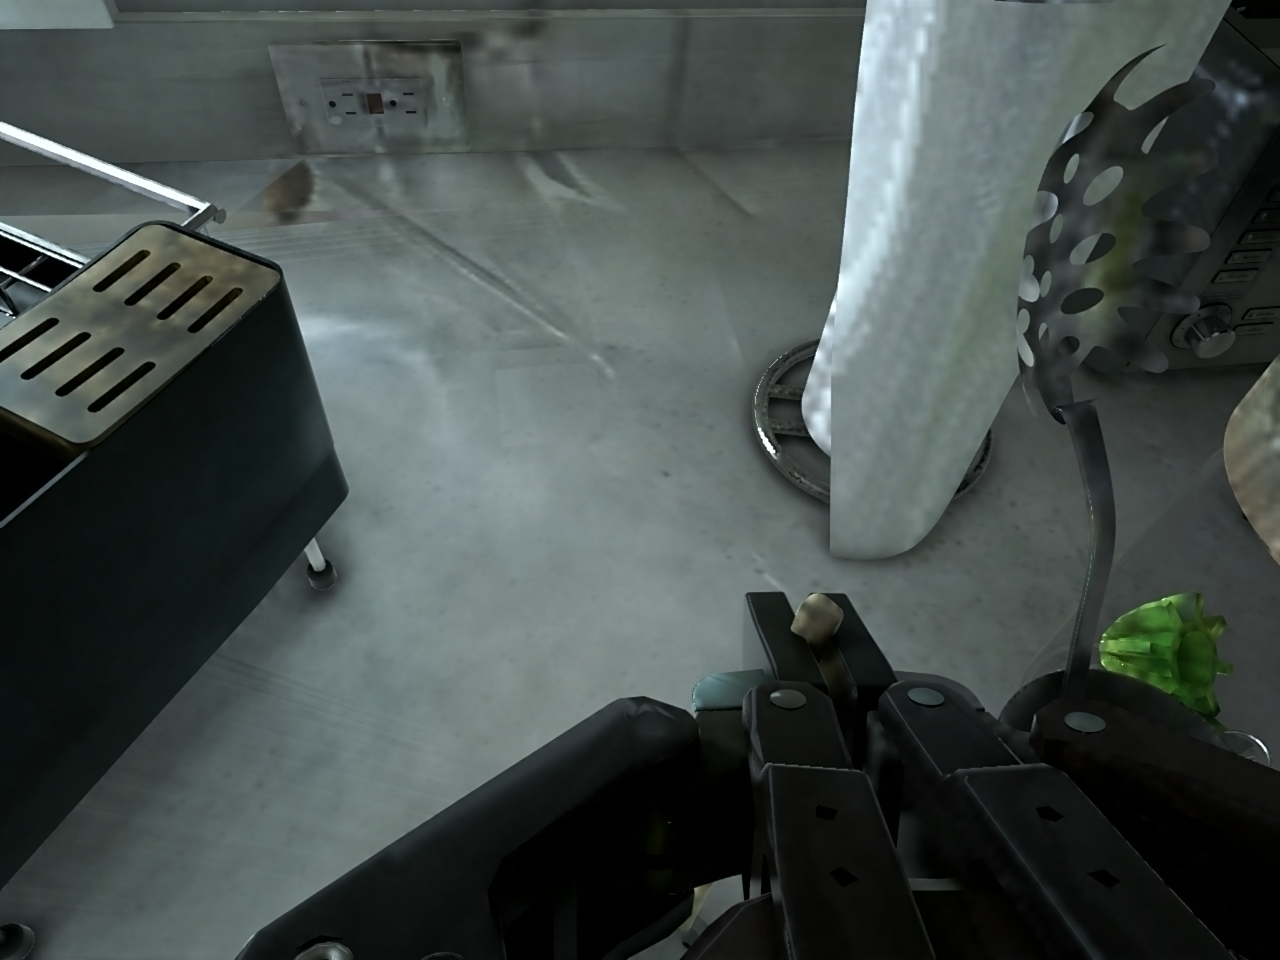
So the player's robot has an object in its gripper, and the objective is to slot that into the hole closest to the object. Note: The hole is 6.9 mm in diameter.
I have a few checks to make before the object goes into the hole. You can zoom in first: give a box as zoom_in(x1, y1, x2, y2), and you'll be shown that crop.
zoom_in(640, 860, 740, 960)
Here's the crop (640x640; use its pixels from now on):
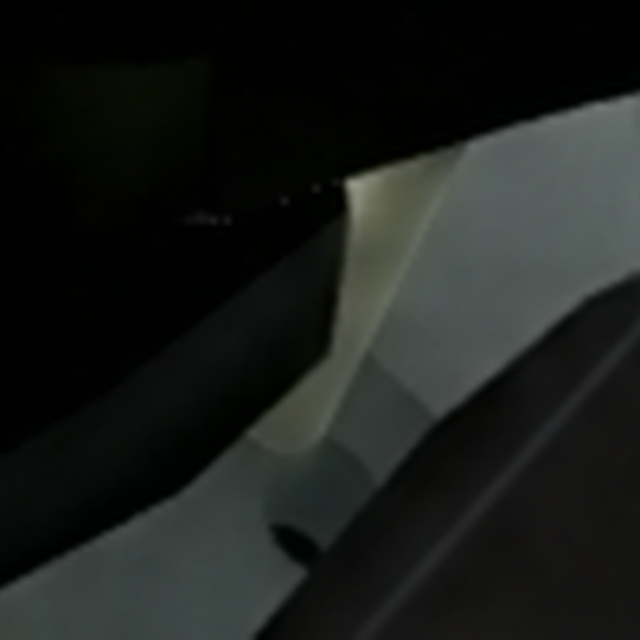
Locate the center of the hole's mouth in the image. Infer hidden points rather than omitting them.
[321, 505]
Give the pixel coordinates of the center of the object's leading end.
[282, 403]
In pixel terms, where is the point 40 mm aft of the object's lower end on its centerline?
[351, 247]
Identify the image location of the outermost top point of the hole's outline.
[319, 439]
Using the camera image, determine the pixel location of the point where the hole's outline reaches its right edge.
[381, 505]
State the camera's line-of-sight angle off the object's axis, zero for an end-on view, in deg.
12 degrees
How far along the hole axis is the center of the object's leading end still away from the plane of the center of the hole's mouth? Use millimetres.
Hard to tell when looking along the axis: roughly 0 to 17 mm. A look from the side would settle it.
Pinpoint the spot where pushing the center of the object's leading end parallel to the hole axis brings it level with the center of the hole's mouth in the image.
[272, 424]
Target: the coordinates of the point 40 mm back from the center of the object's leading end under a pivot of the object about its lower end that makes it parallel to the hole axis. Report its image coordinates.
[354, 246]
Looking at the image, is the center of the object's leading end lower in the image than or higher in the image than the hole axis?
higher
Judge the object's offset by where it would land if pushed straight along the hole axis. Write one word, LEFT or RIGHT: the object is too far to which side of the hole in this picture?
LEFT
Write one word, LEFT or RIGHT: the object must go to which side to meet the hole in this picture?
RIGHT
